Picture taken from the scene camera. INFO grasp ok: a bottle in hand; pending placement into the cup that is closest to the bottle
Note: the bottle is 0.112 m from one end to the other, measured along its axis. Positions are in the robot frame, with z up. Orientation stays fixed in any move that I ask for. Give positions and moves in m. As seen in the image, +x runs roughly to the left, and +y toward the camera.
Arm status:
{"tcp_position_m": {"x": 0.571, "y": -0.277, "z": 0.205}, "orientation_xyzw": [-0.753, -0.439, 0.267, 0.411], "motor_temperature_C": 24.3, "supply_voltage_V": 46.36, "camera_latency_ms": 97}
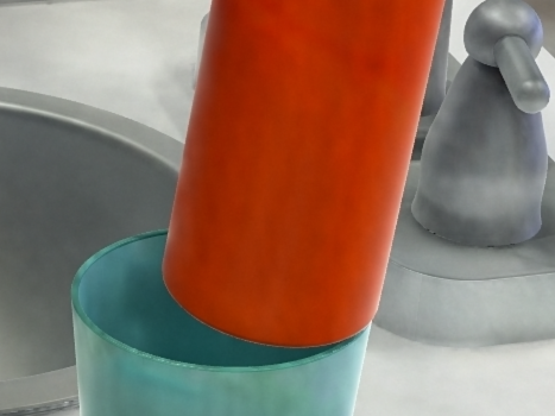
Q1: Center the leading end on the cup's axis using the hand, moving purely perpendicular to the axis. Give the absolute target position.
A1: {"x": 0.578, "y": -0.280, "z": 0.205}
